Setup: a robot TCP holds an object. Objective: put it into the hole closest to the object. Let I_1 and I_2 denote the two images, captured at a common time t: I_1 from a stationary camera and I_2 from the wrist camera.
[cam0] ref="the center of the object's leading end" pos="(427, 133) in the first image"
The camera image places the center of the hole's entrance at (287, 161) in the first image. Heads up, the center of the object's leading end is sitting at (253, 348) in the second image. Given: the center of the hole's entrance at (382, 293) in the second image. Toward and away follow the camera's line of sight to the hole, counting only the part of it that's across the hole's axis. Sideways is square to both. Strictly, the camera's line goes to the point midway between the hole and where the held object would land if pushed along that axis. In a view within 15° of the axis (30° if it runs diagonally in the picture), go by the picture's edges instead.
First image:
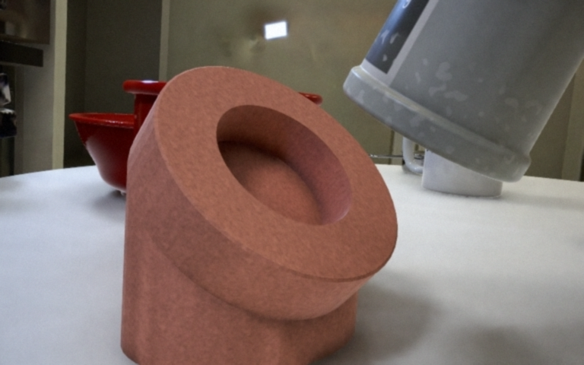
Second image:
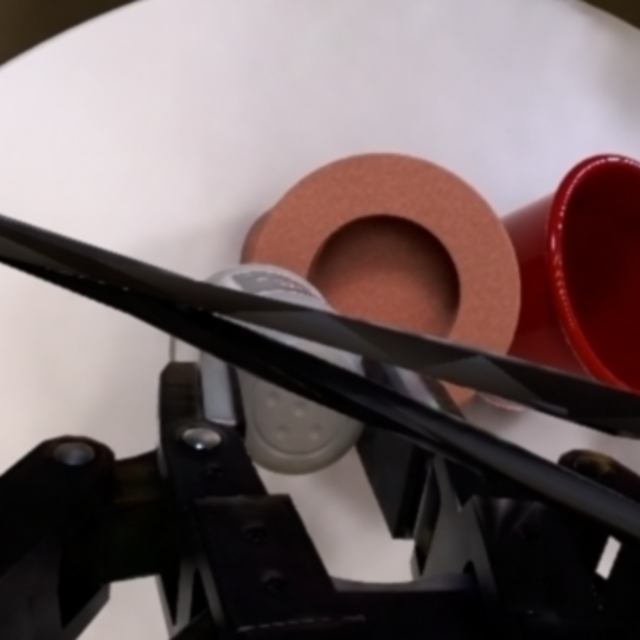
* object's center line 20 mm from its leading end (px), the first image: (472, 55)
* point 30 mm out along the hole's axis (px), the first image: (342, 91)
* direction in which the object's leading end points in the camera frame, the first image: [-0.43, 0.85, 0.31]
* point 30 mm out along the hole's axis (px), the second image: (374, 309)
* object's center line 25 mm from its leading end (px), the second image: (266, 364)
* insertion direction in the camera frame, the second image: [0.37, -0.22, 0.90]
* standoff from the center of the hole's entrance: 46.3 mm
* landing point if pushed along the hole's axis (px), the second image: (285, 318)
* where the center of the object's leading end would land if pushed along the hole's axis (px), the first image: (319, 246)
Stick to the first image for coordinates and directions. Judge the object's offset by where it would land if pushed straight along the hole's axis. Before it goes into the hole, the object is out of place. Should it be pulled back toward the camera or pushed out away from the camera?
Pushed out
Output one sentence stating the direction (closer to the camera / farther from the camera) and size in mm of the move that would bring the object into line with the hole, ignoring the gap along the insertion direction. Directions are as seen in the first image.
Move it 22.2 mm farther from the camera.
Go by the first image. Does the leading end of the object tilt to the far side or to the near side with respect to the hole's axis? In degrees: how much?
near side, 16 degrees
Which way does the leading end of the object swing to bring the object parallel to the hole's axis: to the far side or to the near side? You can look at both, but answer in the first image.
far side
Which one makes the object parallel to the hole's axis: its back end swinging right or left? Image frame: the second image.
left
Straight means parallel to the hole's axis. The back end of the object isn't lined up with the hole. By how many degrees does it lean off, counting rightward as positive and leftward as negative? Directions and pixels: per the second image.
+20°
